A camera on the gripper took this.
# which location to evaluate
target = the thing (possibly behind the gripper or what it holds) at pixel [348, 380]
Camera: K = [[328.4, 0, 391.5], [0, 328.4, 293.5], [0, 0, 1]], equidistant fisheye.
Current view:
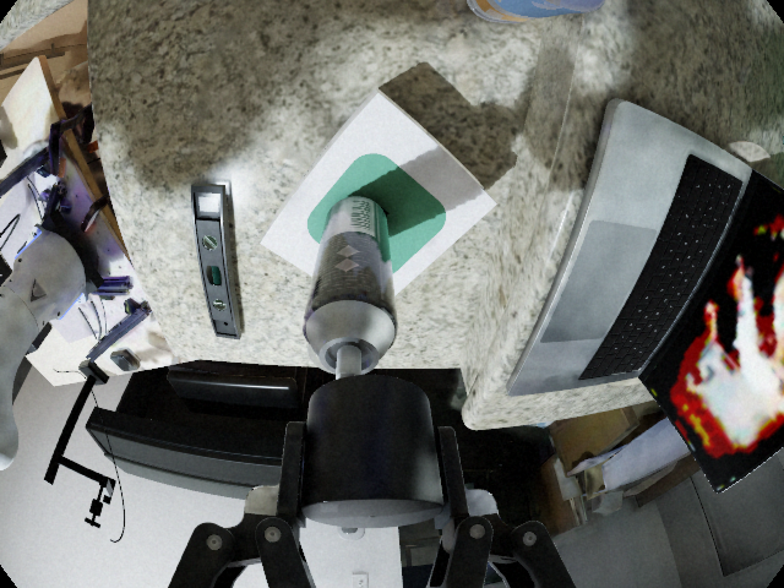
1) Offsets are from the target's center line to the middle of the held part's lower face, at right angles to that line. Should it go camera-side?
No.
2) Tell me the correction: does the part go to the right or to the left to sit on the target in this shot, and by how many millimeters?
To the left, 9.3 millimeters
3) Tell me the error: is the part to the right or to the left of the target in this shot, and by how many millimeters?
To the right, 9.3 millimeters
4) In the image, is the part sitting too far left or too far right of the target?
Right
